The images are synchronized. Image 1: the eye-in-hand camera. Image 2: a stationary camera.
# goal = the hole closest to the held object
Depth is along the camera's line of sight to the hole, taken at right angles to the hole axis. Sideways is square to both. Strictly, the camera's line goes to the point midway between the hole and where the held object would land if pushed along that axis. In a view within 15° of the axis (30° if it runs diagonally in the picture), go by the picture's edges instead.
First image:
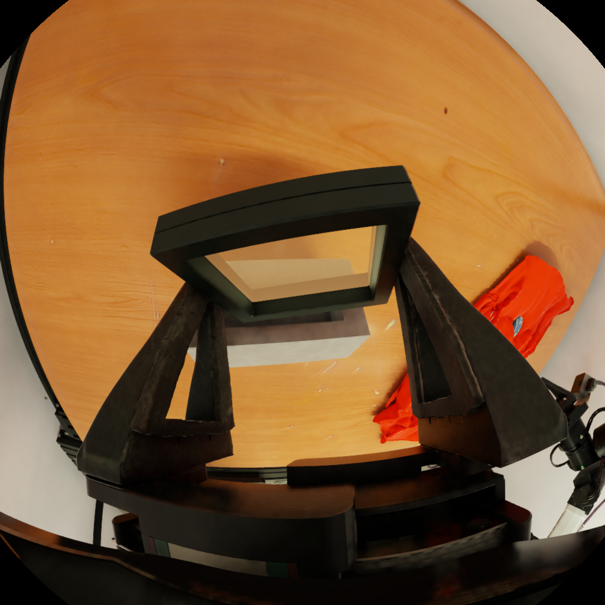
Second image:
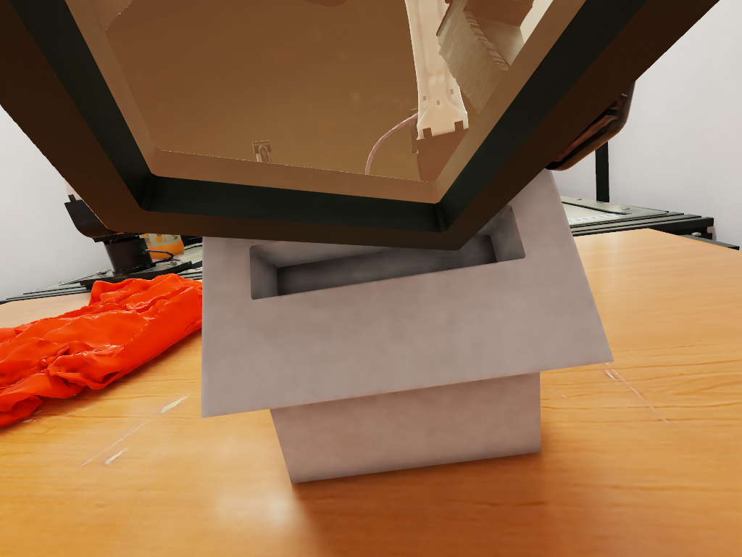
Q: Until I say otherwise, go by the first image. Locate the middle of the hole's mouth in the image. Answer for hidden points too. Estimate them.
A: (277, 311)

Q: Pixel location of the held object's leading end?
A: (312, 300)

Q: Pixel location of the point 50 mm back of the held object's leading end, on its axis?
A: (287, 244)

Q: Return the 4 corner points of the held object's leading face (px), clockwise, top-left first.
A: (242, 297), (382, 277), (388, 303), (242, 323)

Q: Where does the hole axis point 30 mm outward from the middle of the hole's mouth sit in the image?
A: (283, 280)

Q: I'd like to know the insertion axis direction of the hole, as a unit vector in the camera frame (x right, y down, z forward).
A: [-0.16, 0.48, 0.86]

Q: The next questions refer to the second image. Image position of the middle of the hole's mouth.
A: (381, 251)

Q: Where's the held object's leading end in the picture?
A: (308, 216)

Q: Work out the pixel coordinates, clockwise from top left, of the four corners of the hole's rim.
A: (249, 246), (511, 204), (526, 258), (251, 300)

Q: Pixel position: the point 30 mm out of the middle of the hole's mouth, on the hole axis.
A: (373, 193)

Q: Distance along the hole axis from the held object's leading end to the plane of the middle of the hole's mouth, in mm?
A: 18.1 mm

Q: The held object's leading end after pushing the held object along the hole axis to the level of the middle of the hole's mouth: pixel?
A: (326, 246)

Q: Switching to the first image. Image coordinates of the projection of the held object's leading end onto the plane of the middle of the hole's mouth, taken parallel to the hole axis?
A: (305, 317)

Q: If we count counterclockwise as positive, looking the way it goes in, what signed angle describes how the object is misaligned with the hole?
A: -4°

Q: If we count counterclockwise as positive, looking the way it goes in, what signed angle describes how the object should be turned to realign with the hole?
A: 4°

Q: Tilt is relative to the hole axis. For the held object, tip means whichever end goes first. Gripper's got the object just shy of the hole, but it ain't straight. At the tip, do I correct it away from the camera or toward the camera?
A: Toward

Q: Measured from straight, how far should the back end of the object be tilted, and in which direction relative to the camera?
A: 14°, away from the camera

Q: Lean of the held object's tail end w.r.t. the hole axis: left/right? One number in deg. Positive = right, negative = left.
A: -17

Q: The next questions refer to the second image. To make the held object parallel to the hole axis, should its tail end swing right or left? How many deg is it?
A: left, 22°
